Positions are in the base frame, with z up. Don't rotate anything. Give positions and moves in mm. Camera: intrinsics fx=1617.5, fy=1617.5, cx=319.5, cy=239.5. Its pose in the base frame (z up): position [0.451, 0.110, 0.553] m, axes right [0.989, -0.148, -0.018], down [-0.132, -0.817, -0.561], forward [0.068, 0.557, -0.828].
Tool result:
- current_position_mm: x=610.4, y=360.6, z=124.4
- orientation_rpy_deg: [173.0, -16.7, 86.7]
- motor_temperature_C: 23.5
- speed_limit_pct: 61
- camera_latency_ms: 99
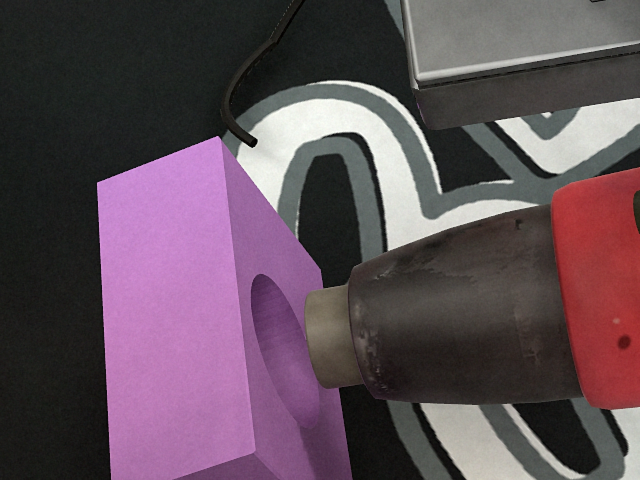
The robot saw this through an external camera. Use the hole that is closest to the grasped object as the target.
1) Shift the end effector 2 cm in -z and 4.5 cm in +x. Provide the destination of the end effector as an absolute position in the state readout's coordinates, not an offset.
x=655.4, y=360.6, z=104.4

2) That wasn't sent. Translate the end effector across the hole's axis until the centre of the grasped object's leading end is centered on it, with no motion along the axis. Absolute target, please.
x=611.3, y=362.3, z=122.1

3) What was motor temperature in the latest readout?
23.5 C
